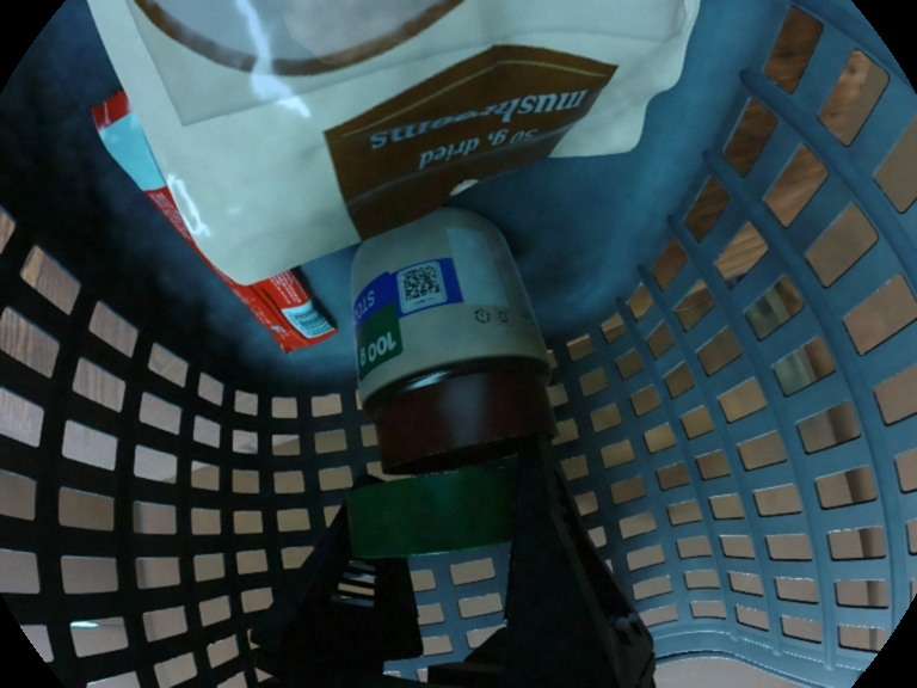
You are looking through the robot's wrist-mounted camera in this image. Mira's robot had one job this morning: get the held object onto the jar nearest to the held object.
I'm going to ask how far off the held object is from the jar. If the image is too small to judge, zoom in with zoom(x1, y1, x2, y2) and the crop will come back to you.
zoom(220, 228, 680, 688)
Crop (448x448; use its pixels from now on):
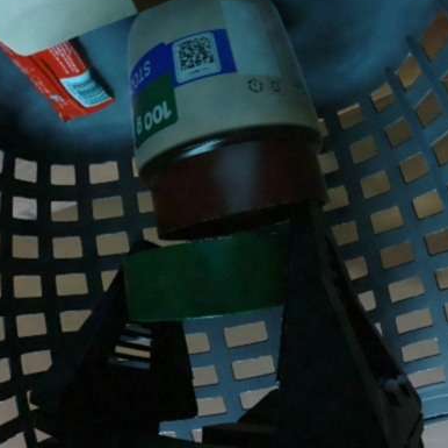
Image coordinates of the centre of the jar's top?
(245, 223)
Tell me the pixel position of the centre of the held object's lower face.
(219, 255)
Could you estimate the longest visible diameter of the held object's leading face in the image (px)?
193
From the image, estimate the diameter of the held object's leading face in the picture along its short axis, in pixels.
27
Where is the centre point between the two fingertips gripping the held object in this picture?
(220, 227)
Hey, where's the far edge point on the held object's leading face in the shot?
(224, 264)
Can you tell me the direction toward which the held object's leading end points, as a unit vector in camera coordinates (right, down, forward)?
[-0.14, -0.85, 0.51]
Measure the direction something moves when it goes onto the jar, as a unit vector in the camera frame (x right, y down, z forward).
[-0.20, -0.89, 0.42]
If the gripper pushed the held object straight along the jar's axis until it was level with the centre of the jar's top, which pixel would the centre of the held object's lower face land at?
(215, 231)
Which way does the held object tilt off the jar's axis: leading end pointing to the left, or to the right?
right
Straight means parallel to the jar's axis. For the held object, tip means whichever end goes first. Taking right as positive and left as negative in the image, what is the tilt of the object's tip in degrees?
3.7°
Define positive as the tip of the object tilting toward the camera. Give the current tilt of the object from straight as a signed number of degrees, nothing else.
-5.5
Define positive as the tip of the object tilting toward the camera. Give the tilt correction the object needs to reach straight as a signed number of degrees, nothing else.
5.5
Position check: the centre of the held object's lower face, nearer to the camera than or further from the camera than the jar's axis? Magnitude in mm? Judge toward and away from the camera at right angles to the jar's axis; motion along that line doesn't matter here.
Can't tell exactly from this view: probably between 1.0 mm further and 15.0 mm further. I'd look again from closer, or from another side.
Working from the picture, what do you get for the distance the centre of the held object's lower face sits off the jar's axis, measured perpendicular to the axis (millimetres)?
12.6
